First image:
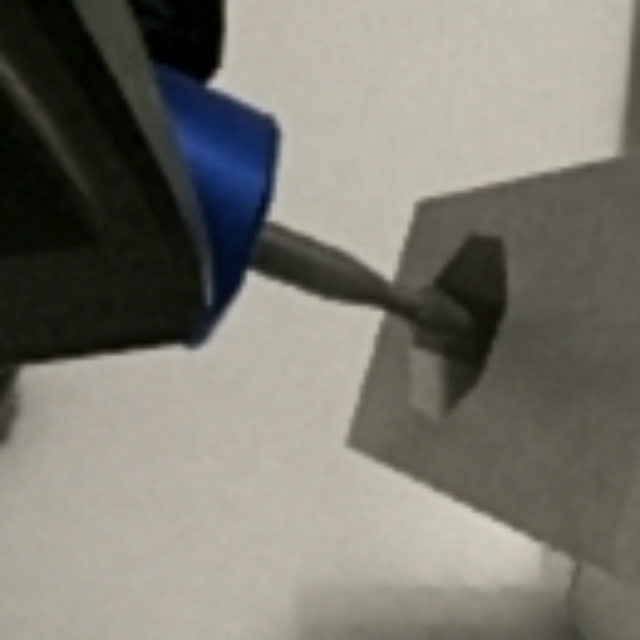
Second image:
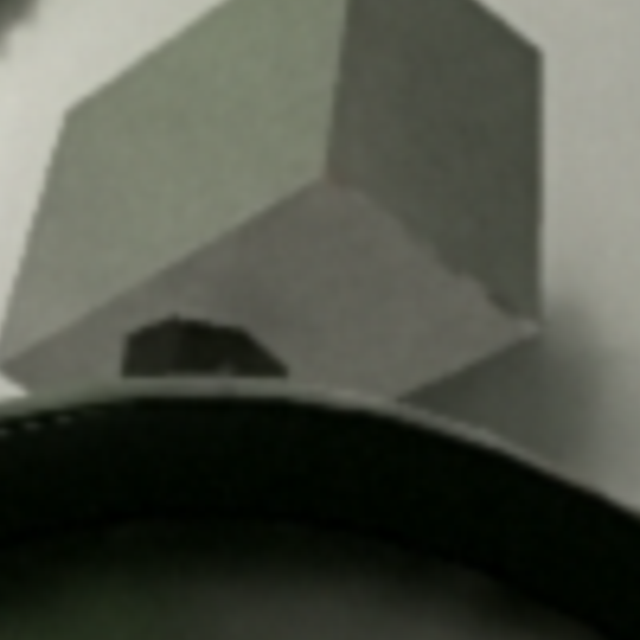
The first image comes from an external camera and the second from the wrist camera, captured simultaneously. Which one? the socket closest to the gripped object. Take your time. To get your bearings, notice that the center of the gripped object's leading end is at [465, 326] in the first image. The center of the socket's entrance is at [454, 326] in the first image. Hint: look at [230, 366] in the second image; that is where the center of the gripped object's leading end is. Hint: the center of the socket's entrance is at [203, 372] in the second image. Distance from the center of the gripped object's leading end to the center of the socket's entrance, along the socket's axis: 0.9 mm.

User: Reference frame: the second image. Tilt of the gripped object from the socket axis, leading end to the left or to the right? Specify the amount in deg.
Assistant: 2 degrees right
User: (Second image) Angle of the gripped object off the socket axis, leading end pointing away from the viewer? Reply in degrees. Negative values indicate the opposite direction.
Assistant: 1
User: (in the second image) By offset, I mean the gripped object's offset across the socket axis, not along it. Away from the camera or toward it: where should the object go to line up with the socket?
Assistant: Away from it
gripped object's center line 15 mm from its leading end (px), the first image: [295, 260]
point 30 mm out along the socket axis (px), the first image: [96, 202]
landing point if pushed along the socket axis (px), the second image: [232, 358]
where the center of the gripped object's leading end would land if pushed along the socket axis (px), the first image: [475, 330]
